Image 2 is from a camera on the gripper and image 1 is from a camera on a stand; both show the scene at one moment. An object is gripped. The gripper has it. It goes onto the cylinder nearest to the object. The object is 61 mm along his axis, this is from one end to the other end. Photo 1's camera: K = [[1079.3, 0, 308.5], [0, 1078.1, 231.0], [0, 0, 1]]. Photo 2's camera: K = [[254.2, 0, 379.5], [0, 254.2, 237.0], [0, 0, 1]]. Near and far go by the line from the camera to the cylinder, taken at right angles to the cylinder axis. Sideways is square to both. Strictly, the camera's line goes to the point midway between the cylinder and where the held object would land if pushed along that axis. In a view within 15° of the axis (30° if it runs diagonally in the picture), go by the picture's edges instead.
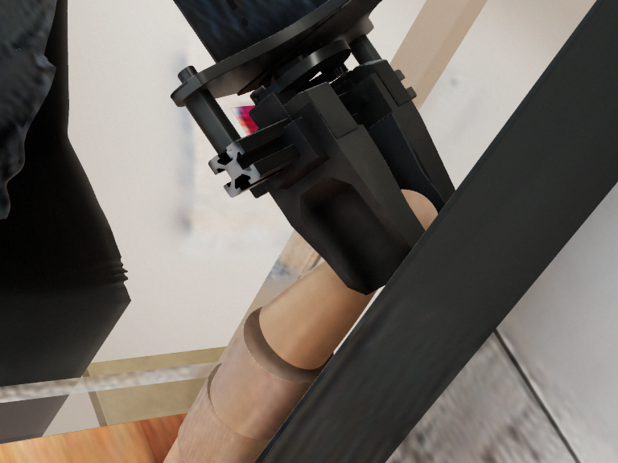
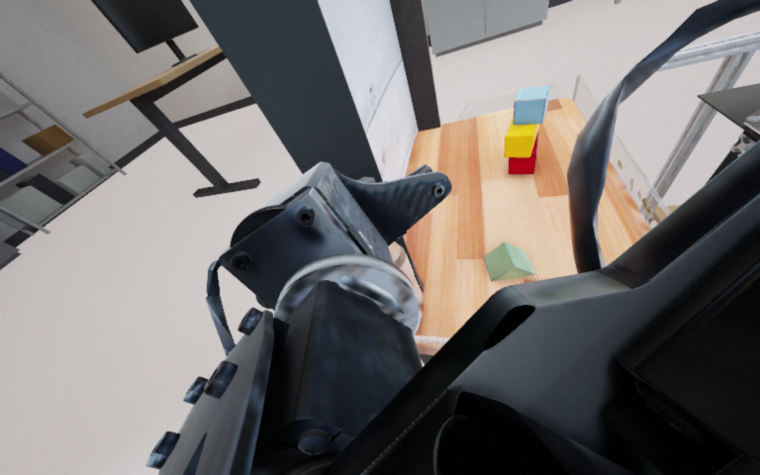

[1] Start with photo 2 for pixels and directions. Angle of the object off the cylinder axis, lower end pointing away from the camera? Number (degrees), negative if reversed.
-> -10
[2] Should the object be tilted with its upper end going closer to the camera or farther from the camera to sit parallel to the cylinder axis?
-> Closer
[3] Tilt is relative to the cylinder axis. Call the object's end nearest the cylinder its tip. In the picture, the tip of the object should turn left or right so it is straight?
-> left
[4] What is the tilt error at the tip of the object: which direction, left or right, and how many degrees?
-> Right, 9°
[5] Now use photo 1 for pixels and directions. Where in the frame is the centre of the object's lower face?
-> (293, 334)
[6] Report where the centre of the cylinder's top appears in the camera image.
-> (289, 342)
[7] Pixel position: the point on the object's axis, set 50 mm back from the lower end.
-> (400, 229)
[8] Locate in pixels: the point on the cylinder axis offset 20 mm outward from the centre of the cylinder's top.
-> (315, 299)
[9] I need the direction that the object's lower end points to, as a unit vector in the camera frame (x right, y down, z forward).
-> [-0.58, 0.61, 0.54]
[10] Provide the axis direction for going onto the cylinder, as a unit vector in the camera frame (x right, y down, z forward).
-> [-0.38, 0.67, 0.64]
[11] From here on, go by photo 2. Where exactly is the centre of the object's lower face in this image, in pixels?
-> (386, 255)
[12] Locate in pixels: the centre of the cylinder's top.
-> (387, 258)
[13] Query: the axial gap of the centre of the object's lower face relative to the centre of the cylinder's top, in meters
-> 0.003 m
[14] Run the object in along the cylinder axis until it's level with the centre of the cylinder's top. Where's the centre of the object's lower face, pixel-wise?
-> (387, 258)
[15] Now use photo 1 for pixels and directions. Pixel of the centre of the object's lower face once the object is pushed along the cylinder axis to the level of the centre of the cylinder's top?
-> (288, 341)
